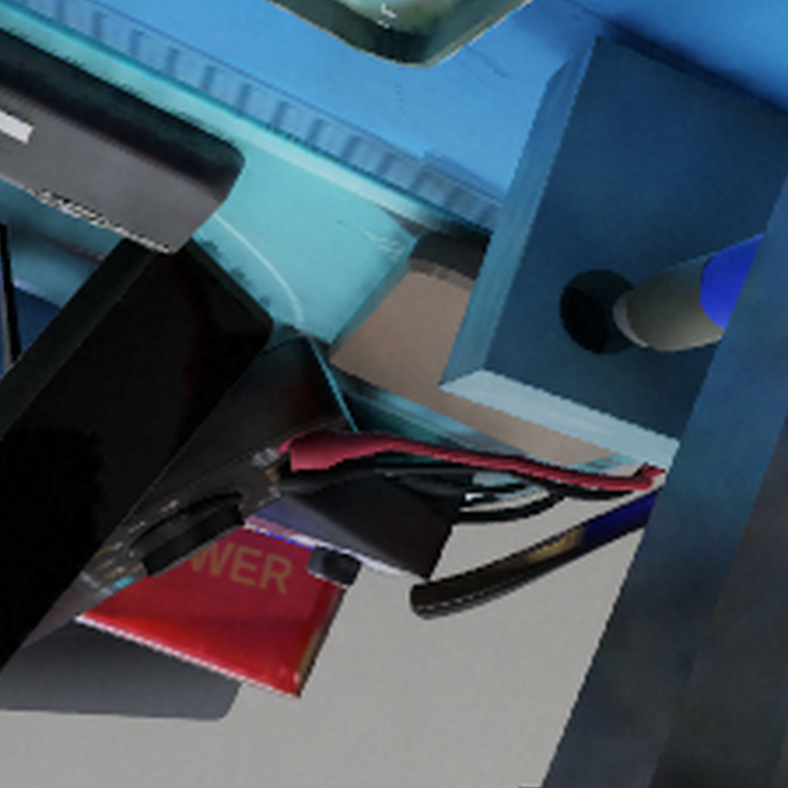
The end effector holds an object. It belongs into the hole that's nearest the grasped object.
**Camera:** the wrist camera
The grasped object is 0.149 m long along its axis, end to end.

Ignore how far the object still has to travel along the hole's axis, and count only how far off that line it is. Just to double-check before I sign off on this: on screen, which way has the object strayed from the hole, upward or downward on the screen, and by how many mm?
Downward, 2.7 mm
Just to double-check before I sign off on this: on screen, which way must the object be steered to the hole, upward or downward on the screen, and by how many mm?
Upward, 2.7 mm
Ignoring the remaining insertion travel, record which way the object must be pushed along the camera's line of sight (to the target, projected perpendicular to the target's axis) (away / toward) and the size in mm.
Toward, 3.4 mm
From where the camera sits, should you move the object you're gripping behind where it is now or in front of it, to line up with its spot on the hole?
In front
